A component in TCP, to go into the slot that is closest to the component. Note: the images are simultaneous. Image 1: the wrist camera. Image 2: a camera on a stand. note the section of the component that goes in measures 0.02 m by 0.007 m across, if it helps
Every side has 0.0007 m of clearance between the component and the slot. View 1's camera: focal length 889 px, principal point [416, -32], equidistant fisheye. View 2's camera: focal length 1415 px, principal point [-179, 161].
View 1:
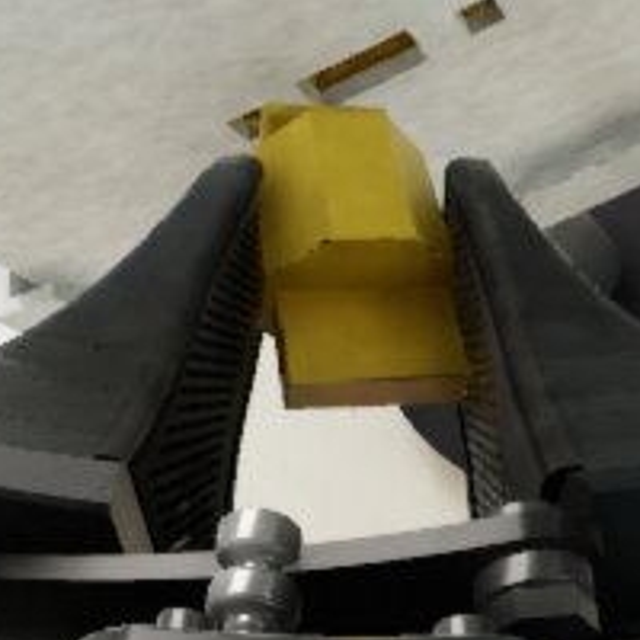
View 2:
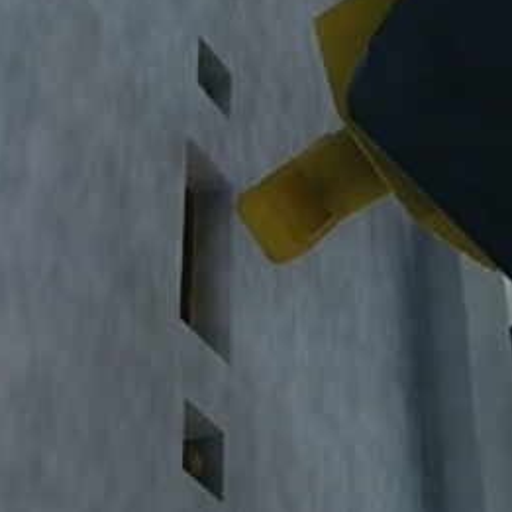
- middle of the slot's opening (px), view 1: [362, 73]
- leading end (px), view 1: [322, 119]
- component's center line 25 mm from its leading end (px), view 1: [344, 230]
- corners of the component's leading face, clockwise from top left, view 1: [262, 99], [387, 104], [380, 137], [258, 134]
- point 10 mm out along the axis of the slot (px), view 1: [371, 118]
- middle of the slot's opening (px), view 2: [209, 246]
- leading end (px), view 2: [287, 206]
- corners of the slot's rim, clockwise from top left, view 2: [190, 140], [232, 187], [229, 359], [183, 314]
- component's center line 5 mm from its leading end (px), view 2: [332, 180]
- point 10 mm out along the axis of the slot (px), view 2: [301, 220]
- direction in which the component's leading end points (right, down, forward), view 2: [-0.60, 0.49, 0.63]
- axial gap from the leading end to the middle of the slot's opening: 12.7 mm
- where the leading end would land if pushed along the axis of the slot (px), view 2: [164, 242]
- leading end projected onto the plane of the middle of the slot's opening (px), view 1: [313, 60]

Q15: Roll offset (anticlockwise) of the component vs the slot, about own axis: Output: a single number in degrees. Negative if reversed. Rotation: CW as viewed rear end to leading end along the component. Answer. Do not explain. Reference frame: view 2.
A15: -41

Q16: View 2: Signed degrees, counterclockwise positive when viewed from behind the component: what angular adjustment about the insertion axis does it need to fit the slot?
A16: +41

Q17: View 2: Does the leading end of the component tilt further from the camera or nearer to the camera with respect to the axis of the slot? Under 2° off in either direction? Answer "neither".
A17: further

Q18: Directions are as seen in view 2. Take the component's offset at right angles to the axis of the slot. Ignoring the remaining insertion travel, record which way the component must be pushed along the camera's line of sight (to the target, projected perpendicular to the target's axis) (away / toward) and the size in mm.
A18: Away, 9.5 mm

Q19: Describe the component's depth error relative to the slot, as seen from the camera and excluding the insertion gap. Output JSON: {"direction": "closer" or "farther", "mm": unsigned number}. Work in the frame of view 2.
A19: {"direction": "closer", "mm": 9.5}

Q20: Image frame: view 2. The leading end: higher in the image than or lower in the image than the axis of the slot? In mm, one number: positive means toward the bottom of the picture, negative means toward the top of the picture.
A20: -1.6

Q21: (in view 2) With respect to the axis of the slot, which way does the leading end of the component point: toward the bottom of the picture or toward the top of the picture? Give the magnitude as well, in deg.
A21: down, 13°

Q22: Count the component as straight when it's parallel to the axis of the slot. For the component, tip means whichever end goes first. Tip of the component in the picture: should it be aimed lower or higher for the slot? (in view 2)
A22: higher

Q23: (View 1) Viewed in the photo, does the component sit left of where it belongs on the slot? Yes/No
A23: Yes

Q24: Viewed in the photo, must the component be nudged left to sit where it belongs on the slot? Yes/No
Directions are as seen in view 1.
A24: No
